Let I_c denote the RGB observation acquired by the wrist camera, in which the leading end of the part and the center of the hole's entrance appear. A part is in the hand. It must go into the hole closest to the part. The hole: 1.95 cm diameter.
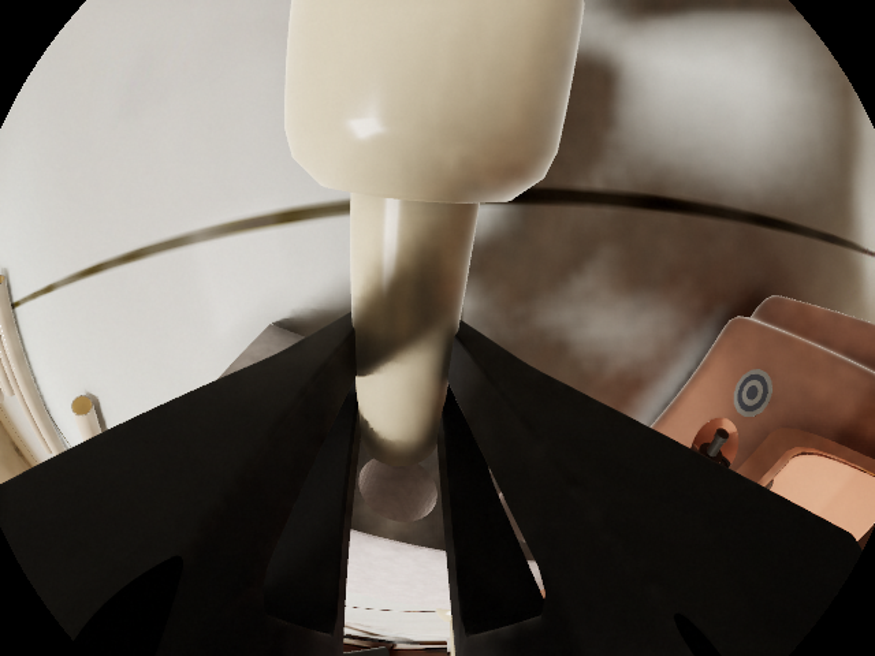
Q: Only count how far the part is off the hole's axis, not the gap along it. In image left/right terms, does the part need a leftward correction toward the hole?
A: No
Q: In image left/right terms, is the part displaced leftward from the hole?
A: Yes
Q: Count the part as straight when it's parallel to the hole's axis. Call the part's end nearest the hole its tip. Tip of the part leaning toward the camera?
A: No
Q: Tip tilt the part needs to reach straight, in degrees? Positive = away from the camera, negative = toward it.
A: -5°
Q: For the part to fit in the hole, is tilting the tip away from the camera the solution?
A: No
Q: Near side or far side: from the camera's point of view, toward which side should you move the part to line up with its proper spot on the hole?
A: Near side
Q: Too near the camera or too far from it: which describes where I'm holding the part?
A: Too far from it.
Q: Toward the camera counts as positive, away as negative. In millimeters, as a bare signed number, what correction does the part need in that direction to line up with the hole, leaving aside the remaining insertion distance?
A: 4
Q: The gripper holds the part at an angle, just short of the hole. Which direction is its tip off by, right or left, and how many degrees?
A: Right, 13 degrees
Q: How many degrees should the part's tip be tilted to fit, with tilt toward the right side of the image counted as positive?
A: -13°
